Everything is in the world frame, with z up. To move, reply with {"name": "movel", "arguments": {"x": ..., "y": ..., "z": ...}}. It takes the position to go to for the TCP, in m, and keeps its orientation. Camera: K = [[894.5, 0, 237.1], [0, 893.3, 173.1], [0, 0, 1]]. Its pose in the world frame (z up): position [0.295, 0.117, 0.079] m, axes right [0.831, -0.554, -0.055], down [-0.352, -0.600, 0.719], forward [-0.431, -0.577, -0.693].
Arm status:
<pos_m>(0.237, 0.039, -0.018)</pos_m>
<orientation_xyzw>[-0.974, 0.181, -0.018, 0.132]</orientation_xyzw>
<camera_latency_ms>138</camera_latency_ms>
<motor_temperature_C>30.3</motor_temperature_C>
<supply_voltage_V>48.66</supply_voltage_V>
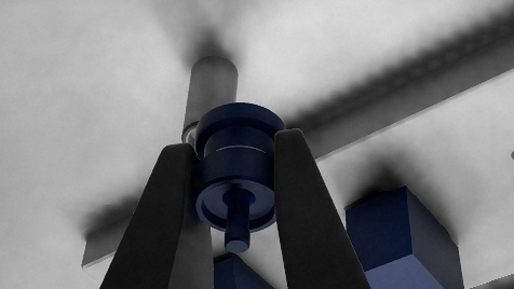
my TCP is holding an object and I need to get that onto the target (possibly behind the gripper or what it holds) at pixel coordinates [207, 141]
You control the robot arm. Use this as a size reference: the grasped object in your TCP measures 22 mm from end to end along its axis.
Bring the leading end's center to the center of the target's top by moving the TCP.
{"name": "movel", "arguments": {"x": 0.230, "y": 0.039, "z": -0.020}}

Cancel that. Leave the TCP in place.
{"name": "movel", "arguments": {"x": 0.237, "y": 0.039, "z": -0.018}}
